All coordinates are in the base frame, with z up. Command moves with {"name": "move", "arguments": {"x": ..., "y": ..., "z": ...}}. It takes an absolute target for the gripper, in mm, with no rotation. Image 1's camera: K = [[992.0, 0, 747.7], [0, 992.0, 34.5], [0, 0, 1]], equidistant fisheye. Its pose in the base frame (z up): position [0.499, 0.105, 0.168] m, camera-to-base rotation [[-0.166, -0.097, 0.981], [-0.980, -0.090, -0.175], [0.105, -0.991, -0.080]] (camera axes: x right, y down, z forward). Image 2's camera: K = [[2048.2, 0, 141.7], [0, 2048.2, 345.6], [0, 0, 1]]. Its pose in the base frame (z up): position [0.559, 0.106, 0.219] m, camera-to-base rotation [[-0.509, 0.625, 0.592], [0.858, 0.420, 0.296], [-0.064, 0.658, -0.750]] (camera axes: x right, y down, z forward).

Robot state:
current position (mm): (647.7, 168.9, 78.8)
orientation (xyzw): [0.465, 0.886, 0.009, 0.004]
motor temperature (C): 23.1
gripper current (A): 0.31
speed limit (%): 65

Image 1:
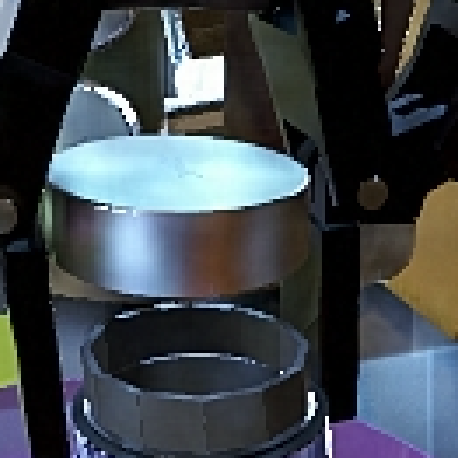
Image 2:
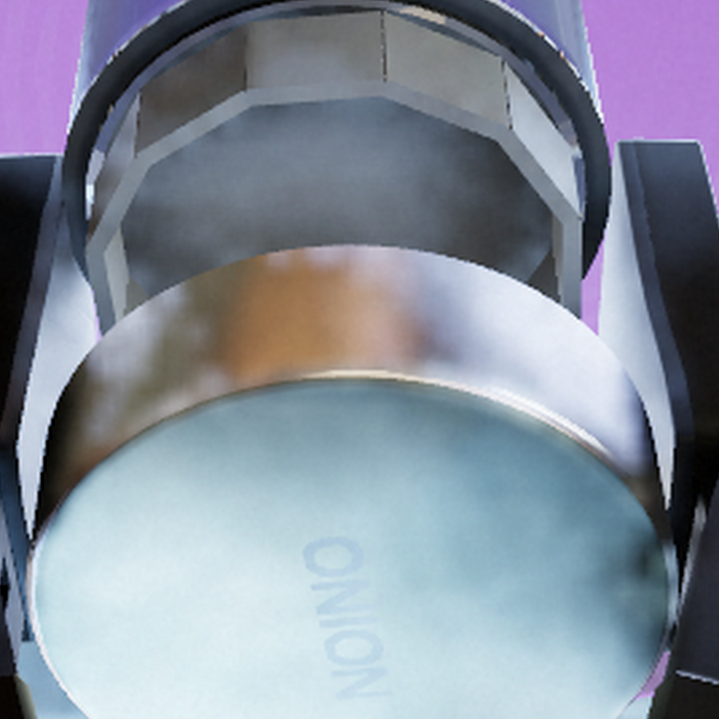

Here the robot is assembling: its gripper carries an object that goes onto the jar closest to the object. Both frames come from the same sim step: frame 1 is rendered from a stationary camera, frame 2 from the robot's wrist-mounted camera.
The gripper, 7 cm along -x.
{"name": "move", "arguments": {"x": 577.7, "y": 168.9, "z": 78.8}}
